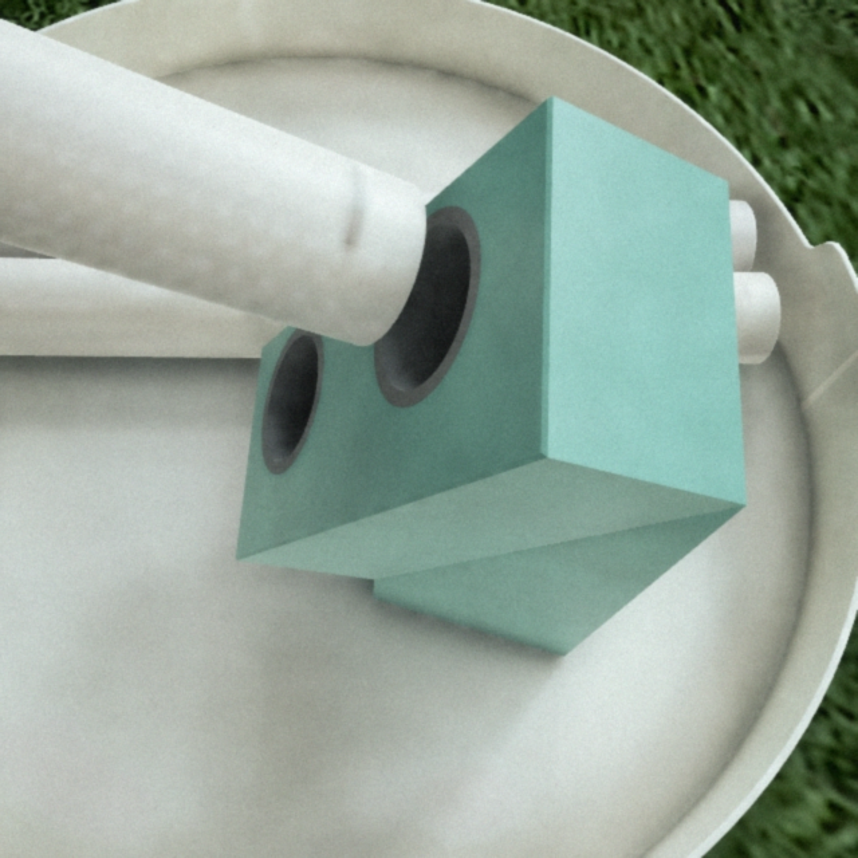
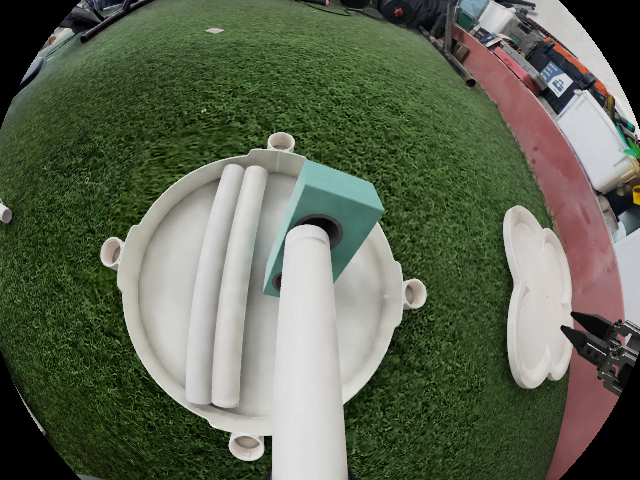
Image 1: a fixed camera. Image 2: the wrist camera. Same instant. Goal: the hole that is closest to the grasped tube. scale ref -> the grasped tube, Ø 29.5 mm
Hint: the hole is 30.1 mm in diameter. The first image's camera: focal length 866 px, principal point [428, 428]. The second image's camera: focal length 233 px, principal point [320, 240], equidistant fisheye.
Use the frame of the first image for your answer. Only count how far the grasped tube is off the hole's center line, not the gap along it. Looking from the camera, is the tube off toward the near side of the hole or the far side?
Far side
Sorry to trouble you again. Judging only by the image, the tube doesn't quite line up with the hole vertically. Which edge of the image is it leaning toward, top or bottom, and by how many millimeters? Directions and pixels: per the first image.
Top, 4.8 mm
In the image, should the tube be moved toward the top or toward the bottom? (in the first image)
Bottom
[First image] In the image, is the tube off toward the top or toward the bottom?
Top
